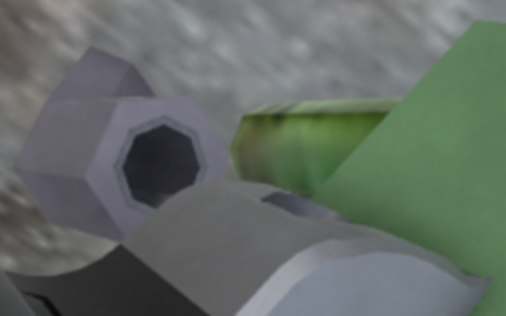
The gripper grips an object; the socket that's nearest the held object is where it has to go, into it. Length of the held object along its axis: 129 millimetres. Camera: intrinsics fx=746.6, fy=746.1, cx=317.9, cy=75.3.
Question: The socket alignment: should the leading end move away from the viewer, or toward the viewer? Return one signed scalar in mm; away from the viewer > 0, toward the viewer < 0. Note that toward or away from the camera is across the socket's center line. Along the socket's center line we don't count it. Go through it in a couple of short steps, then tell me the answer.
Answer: Leading end at (261, 150), socket at (162, 167)
Gap along the axis ≈ 35.0 mm
Pushed straight in, it lands at (144, 143)
Its miss has a component of 20.3 px toward the viewer
Scale that way ≈ 5.21 px/mm
Offset = 20.3 / 5.21 = 3.9 mm
So: 3.9
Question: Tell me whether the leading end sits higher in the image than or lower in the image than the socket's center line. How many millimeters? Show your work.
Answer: Leading end at (261, 150), socket at (162, 167)
Gap along the axis ≈ 35.0 mm
Pushed straight in, it lands at (144, 143)
Its miss has a component of 21.9 px toward the top of the picture
Scale that way ≈ 5.78 px/mm
Offset = 21.9 / 5.78 = 3.8 mm
So: 3.8 mm higher
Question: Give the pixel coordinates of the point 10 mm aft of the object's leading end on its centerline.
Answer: (311, 151)
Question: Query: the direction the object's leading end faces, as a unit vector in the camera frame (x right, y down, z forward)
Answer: [-0.69, 0.05, 0.72]
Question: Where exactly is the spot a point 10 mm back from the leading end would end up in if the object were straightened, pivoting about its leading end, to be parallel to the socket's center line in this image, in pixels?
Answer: (307, 152)
